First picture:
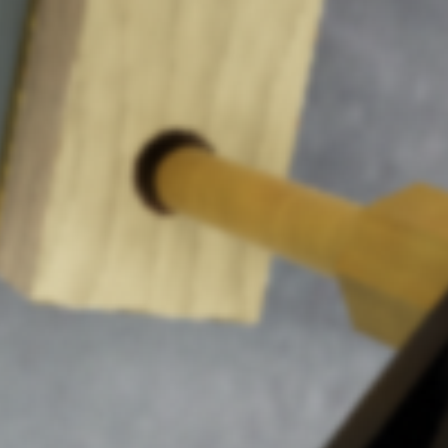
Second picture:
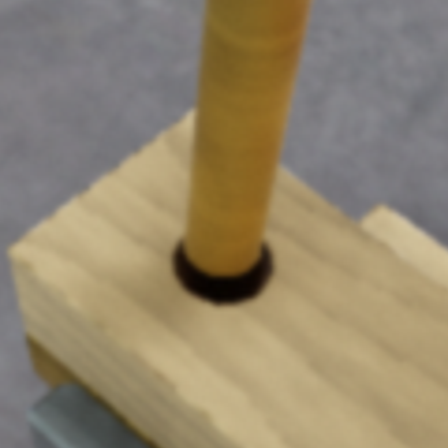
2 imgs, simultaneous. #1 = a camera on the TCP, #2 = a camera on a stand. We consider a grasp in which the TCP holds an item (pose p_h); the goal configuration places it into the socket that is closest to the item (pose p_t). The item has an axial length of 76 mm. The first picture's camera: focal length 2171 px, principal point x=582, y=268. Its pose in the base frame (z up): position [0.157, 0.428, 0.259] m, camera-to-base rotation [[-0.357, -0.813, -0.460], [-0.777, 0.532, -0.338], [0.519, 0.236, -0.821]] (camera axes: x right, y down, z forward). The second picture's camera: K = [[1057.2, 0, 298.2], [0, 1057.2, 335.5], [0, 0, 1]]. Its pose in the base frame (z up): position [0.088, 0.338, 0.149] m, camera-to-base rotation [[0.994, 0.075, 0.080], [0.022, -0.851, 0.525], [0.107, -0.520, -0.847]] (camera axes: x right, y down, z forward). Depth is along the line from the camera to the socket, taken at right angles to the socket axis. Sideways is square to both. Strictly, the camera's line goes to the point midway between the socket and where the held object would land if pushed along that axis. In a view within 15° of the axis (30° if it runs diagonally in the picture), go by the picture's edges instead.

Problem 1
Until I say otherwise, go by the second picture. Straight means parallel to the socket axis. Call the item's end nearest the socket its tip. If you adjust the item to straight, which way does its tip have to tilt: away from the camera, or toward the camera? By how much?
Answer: Toward the camera, 2 degrees

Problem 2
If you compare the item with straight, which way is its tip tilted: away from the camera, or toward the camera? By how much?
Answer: Away from the camera, 2 degrees

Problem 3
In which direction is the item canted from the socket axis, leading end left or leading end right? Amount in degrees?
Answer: 2° left

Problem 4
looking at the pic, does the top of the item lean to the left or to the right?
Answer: right
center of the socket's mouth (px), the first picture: x=175, y=173
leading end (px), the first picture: x=181, y=178
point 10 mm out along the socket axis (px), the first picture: x=218, y=196
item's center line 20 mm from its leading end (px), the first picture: x=277, y=215
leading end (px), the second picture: x=221, y=253
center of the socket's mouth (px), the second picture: x=223, y=262
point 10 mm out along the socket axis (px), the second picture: x=230, y=181
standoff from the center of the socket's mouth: 1.2 mm
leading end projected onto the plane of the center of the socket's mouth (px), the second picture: x=220, y=262
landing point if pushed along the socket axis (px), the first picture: x=176, y=175
